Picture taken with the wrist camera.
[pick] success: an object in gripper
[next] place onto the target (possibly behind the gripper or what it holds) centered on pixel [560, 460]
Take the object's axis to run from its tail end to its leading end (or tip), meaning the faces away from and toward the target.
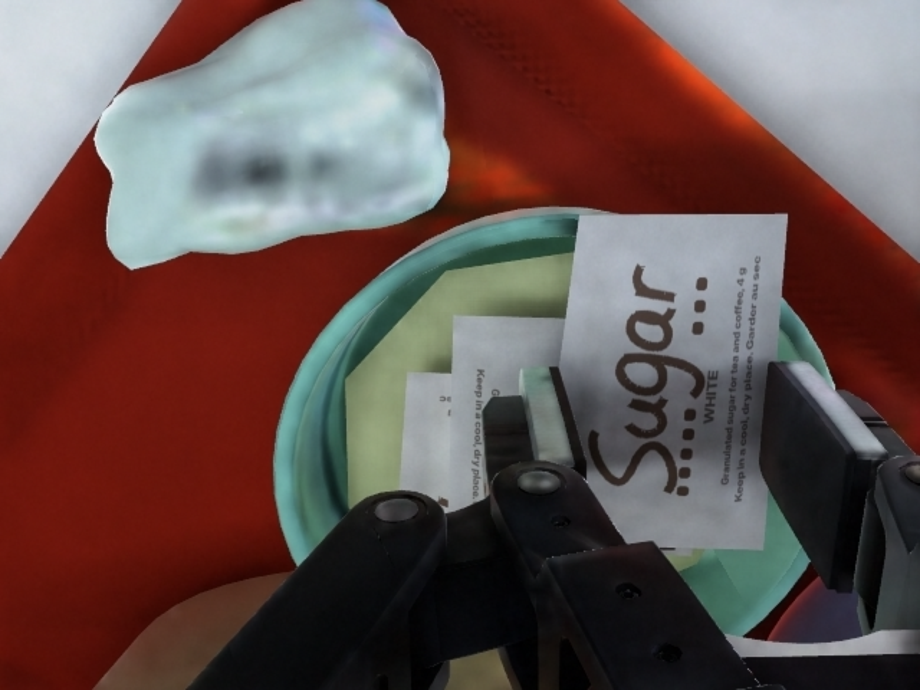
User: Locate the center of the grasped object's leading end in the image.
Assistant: (664, 394)

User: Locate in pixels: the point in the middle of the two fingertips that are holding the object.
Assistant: (654, 418)

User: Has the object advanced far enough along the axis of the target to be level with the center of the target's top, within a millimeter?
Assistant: no

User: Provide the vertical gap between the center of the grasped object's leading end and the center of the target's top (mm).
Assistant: 13.6 mm

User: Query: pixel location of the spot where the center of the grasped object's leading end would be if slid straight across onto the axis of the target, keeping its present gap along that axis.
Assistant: (568, 499)

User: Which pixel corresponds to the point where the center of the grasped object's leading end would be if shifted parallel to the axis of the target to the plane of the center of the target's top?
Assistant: (649, 360)

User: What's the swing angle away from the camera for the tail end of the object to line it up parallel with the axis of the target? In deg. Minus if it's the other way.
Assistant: 1

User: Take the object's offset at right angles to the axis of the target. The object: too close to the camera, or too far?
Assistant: Too close

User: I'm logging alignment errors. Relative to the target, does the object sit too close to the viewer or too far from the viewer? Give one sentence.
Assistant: It sits too close to the viewer.
